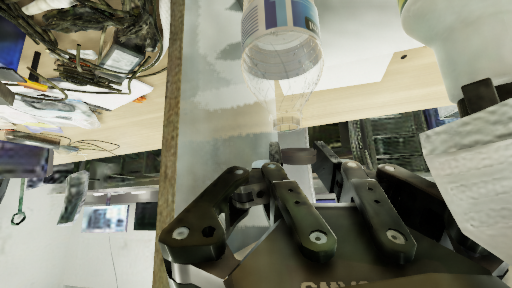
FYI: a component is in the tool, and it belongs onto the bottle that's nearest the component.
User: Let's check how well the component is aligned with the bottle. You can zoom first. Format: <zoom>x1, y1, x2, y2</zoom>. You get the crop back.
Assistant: <zoom>240, 100, 340, 200</zoom>
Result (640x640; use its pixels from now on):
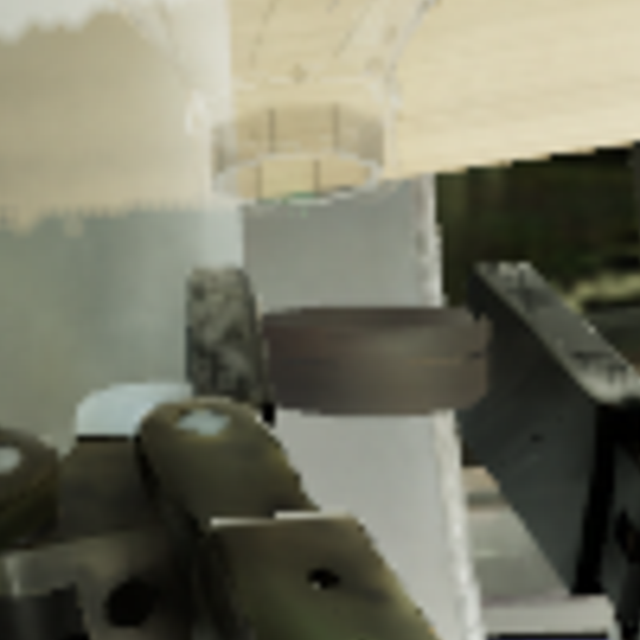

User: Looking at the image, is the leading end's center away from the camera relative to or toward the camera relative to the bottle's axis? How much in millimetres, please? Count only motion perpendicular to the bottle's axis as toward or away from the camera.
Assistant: Can't tell exactly from this view: somewhere between 10.0 mm toward and 1.0 mm away. A closer look or another angle would help.

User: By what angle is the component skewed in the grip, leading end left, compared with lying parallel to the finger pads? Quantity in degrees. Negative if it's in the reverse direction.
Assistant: 1

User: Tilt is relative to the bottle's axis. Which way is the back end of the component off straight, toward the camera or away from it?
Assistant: Away from the camera, by 19°.

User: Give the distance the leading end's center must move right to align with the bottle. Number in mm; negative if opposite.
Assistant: -6.9

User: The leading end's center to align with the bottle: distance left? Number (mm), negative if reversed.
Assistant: 6.9
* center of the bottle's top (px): (297, 180)
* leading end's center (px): (368, 316)
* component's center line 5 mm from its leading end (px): (368, 360)
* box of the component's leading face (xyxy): [252, 304, 488, 330]
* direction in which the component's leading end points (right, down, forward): [-0.03, -1.00, -0.08]
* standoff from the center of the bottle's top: 17.5 mm
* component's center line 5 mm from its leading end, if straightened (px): (372, 359)
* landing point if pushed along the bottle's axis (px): (355, 170)
